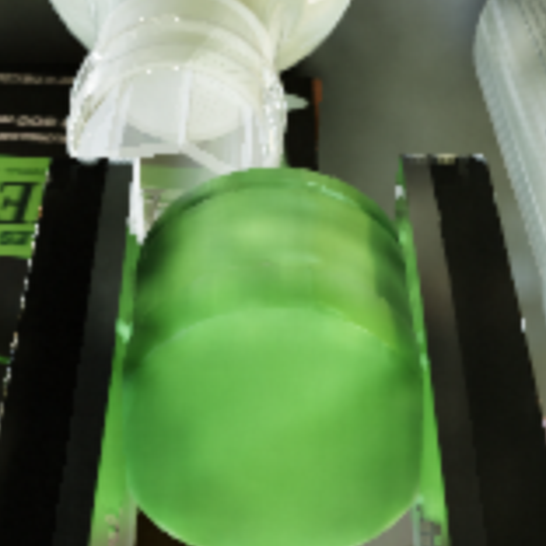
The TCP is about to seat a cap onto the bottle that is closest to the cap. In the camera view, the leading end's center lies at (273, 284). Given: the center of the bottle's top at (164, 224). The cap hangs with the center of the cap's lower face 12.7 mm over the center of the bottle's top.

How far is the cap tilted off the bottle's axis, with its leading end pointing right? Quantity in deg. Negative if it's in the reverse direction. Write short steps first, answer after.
Leading end at (273, 284)
10 mm back along its center line: (274, 370)
If it were straight, that would be at (273, 370)
The difference has a component of 0.0 px right
At about 12.3 px/mm, that's 0.0 / 12.3 = 0.0 mm
Its tail end leans asin(0.0 / 10) = 0° that way
Final answer: 0
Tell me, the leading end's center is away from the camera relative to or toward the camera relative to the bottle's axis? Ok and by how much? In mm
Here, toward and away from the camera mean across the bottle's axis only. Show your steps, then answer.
Leading end at (273, 284), bottle at (164, 224)
Gap along the axis ≈ 12.7 mm
Pushed straight on, it lands at (272, 195)
Its miss has a component of 35.1 px toward the camera
Scale that way ≈ 8.46 px/mm
Offset = 35.1 / 8.46 = 4.1 mm
Final answer: 4.1 mm toward
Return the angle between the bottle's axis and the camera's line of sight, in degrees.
38
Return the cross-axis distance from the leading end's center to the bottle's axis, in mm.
11.4
